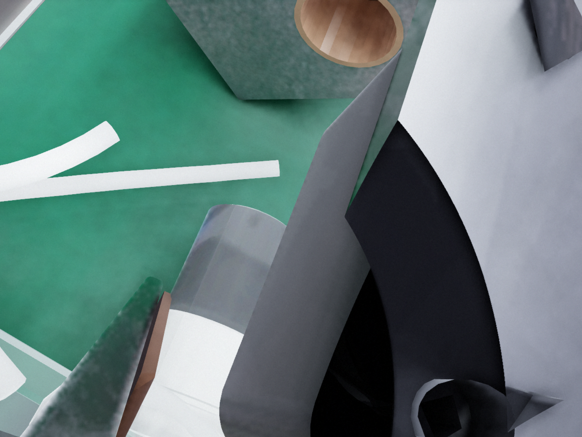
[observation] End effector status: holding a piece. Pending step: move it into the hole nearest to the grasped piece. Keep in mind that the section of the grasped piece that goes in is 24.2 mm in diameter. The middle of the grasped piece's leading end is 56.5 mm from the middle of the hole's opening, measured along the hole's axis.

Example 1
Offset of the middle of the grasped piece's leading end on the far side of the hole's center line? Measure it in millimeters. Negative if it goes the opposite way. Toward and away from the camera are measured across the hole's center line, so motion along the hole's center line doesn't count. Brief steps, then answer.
Leading end at (256, 223), hole at (347, 27)
Gap along the axis ≈ 56.5 mm
Pushed straight in, it lands at (324, 52)
Its miss has a component of 31.1 px to the far side
Scale that way ≈ 2.49 px/mm
Offset = 31.1 / 2.49 = 12.5 mm
So: 12.5
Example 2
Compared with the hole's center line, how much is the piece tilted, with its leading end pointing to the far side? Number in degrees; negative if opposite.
4
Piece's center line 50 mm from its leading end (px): (173, 426)
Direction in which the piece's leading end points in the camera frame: [0.32, -0.85, 0.42]
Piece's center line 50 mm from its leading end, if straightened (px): (176, 427)
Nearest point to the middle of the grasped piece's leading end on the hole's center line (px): (277, 211)
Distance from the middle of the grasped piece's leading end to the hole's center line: 13.0 mm
